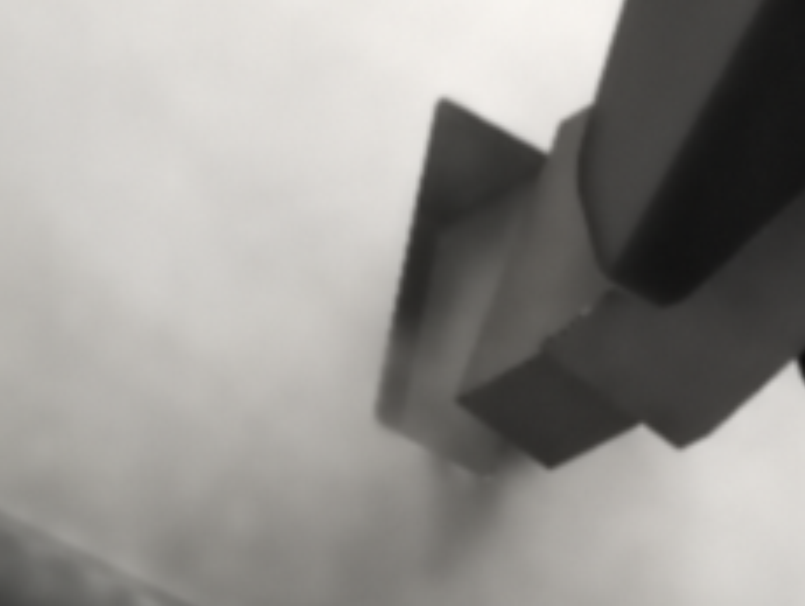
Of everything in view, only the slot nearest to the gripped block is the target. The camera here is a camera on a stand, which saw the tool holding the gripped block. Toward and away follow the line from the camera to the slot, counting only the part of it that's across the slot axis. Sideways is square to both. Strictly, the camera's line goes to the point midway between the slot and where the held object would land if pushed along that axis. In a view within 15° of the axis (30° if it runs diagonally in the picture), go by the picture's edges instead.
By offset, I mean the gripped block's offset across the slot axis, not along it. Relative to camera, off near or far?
Far

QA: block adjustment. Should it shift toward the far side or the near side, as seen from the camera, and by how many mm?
Near side, 2.6 mm

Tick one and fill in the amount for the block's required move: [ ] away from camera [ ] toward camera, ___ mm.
Toward camera, 2.6 mm

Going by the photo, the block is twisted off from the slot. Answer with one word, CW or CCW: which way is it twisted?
CW

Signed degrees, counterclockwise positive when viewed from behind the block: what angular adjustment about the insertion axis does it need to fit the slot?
+9

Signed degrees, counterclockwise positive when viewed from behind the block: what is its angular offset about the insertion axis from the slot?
-9

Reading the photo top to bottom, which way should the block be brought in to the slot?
Toward the top
